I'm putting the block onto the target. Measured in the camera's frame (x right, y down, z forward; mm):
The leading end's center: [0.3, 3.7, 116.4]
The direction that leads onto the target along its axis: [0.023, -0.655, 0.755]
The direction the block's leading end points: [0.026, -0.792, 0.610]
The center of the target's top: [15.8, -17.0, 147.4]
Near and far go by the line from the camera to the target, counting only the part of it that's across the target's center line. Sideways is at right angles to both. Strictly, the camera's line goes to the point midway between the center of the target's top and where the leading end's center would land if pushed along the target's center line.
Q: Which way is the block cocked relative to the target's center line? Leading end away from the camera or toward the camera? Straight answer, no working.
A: toward

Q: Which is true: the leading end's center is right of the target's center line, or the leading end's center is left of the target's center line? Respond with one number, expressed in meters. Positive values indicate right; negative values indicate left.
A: -0.014

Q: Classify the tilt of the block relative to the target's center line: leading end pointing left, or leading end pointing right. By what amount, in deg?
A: right, 1°

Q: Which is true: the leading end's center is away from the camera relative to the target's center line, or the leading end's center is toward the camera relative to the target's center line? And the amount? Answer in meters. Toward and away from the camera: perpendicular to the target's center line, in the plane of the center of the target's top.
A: toward, 0.006 m
